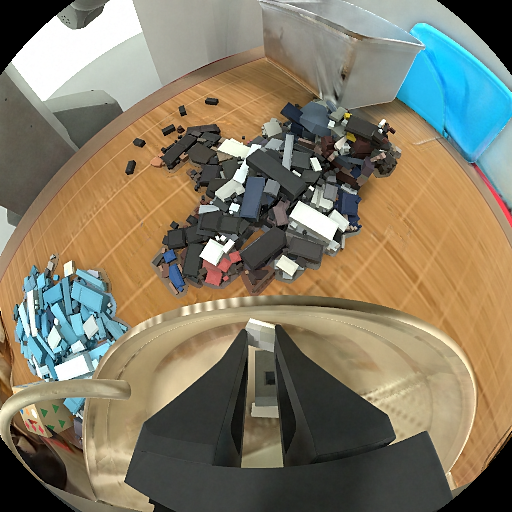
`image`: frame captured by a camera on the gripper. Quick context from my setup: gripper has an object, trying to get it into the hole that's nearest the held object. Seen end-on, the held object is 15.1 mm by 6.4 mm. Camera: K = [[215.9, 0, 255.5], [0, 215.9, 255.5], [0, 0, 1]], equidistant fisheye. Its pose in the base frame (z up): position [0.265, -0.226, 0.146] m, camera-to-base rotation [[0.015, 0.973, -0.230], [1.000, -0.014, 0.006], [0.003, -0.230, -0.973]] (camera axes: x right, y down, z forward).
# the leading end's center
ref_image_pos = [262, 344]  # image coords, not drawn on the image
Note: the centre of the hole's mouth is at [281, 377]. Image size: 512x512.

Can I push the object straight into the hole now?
No. Tilt the object's rear end 9.0 deg away from the camera, pivoting on its leading end. Twist it 20.8 deg counterclockwise, as seen from its rear end. Shift the object 12.0 mm right and 1.7 mm toward the camera. Then guide it straight in.

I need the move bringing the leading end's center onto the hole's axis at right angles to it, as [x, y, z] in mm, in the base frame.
[1.7, 11.7, 2.4]

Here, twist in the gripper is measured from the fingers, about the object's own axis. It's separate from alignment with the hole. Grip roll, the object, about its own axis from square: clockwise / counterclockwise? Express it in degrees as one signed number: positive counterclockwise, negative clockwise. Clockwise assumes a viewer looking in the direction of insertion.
-20.4

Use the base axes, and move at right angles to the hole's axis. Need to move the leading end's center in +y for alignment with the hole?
yes

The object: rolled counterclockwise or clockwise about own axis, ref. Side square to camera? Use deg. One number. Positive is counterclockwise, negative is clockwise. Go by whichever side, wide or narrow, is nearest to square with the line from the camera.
-19.3

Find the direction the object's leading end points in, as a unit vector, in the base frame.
[0.71, 0.01, -0.70]

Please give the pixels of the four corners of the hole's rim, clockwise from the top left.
[265, 371], [295, 370], [297, 383], [265, 384]

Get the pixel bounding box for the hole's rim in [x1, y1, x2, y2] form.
[265, 370, 297, 384]

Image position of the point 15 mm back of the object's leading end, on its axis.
[262, 326]

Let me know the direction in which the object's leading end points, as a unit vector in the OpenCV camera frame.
[0.02, 0.85, 0.52]

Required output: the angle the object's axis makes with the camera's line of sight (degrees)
35.3 deg

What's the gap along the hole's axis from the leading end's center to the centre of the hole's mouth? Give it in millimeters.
28.3 mm

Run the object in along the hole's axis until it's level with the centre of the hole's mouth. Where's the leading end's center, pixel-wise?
[261, 374]

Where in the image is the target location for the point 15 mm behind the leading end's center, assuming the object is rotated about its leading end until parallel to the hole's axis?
[262, 323]

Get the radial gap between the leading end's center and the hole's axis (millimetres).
12.1 mm

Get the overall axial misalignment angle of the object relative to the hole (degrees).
9.0 deg
